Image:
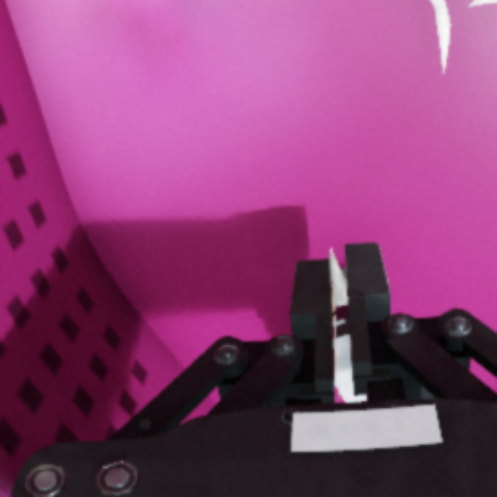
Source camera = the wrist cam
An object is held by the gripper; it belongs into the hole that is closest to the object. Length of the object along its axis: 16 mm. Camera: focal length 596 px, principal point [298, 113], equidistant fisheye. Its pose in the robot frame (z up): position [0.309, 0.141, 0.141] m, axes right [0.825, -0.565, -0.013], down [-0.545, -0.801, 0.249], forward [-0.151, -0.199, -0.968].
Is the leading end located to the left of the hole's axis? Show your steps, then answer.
Leading end at [340, 305], hole at [336, 323]
Gap along the axis ≈ 5.1 mm
Pushed straight in, it lands at [349, 322]
Its miss has a component of 11.9 px to the right
Scale that way ≈ 4.36 px/mm
Offset = 11.9 / 4.36 = 2.7 mm
=> No
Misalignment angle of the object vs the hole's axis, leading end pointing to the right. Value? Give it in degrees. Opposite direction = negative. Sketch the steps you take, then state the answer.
Leading end at [340, 305]
10 mm back along its center line: [334, 269]
If it were straight, that would be at [323, 270]
The difference has a component of 10.6 px to the right
At about 4.62 px/mm, that's 10.6 / 4.62 = 2.3 mm
Its back end leans asin(2.3 / 10) = 13° that way, so its leading end points to the left
=> -13
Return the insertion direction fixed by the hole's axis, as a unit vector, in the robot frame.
[-0.18, -0.98, 0.00]
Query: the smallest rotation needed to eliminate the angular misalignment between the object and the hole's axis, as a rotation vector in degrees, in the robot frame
[-5, 1, 15]
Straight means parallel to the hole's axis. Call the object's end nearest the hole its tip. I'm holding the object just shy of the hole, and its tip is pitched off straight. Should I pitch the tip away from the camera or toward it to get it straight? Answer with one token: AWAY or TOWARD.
TOWARD
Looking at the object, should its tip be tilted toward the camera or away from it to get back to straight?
toward
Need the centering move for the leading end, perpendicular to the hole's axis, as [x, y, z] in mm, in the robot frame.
[-3.1, 0.6, -1.5]
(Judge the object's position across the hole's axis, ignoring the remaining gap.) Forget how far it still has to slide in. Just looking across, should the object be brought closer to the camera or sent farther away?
farther away
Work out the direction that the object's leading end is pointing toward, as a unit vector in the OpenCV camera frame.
[0.17, 0.93, 0.32]
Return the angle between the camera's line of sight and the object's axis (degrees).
52°
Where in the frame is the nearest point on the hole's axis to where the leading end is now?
[327, 306]
